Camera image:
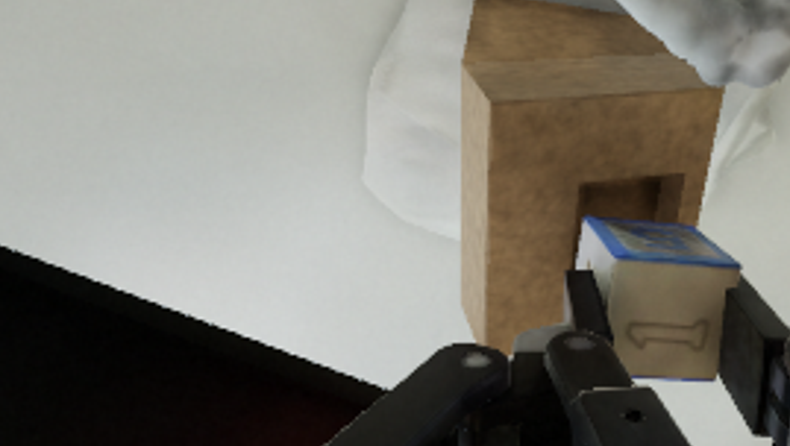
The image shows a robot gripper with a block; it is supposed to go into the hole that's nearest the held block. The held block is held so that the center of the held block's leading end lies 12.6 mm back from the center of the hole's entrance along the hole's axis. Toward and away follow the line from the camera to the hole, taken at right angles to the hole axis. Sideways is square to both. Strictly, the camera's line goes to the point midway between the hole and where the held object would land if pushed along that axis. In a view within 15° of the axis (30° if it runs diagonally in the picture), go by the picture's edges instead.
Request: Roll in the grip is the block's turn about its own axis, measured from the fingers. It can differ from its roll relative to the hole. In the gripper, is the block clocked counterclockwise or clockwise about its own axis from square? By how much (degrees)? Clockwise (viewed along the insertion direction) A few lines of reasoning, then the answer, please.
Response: Across its leading end, its midline runs from [619, 324] to [639, 219]
Square in the fingers, that would run from [625, 324] to [632, 219]
So it's rolled about 7° clockwise
So: clockwise, 7 deg

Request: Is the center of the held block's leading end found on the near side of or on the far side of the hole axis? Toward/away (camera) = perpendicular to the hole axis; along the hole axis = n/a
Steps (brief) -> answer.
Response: Leading end at [629, 273], hole at [626, 228]
Gap along the axis ≈ 12.6 mm
Pushed straight in, it lands at [610, 248]
Its miss has a component of 5.4 px to the far side
Scale that way ≈ 2.73 px/mm
Offset = 5.4 / 2.73 = 2.0 mm
So: far side

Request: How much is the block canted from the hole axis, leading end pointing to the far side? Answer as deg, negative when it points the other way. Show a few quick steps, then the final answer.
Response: Leading end at [629, 273]
20 mm back along its center line: [653, 304]
If it were straight, that would be at [664, 318]
The difference has a component of 15.9 px to the near side
At about 2.9 px/mm, that's 15.9 / 2.9 = 5.5 mm
Its back end leans asin(5.5 / 20) = 16° that way, so its leading end points to the far side
So: 16

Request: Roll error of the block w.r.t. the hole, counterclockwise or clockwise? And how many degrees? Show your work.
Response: Across its leading end, its midline runs from [619, 324] to [639, 219]
Matched to the hole, that would run from [626, 324] to [631, 219]
So it's rolled about 8° clockwise
So: clockwise, 8 deg

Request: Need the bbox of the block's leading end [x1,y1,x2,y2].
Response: [565, 214, 693, 327]

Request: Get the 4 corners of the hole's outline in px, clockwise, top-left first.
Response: [579, 183], [686, 172], [668, 267], [569, 282]

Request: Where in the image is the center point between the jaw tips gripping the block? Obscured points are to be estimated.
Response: [647, 309]

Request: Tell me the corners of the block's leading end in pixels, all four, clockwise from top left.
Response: [583, 214], [693, 224], [671, 327], [565, 321]

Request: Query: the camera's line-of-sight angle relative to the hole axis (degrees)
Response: 41 deg

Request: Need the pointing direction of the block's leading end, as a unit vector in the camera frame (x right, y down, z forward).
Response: [-0.14, -0.29, 0.95]
